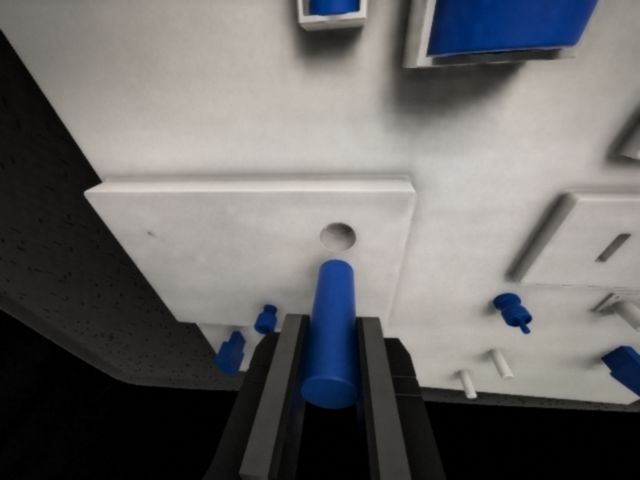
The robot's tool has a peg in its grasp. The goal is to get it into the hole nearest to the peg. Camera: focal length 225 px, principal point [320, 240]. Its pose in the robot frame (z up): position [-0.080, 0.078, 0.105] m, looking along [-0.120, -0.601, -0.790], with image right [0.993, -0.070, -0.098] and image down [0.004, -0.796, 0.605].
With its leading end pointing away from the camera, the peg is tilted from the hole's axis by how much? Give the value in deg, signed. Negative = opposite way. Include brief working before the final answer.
Leading end at [336, 273]
30 mm back along its center line: [332, 331]
If it were straight, that would be at [332, 337]
The difference has a component of 5.7 px toward the camera
At about 1.62 px/mm, that's 5.7 / 1.62 = 3.5 mm
Its back end leans asin(3.5 / 30) = 7° that way, so its leading end points away from the camera
=> 7
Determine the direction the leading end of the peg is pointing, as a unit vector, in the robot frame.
[-0.01, -0.12, -0.99]
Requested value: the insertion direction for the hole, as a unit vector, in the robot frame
[0.00, 0.00, -1.00]
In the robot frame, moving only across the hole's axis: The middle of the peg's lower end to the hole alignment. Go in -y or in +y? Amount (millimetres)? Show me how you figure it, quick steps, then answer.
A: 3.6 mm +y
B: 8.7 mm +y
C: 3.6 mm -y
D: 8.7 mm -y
Move right ≈ -0.3 mm, along [1.00, -0.07, 0.00]
Move away from the camera ≈ -8.7 mm, along [-0.07, -1.00, 0.00]
y: -0.3 × -0.07 + -8.7 × -1.0 = 8.7 mm
=> B
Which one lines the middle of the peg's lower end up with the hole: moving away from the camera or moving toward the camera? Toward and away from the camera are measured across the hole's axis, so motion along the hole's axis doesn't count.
Toward
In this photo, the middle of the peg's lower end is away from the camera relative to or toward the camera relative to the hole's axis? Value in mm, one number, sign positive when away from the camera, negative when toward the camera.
8.7
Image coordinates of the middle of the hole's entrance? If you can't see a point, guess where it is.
[337, 238]
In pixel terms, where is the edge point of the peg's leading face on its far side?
[335, 286]
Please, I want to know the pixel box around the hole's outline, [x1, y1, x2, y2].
[319, 223, 355, 251]
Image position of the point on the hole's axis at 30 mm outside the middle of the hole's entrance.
[334, 287]
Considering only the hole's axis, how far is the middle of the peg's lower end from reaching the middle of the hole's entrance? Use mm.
14.3 mm
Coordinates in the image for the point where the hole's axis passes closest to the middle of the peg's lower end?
[336, 258]
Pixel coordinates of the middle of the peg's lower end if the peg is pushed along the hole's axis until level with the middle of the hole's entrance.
[337, 252]
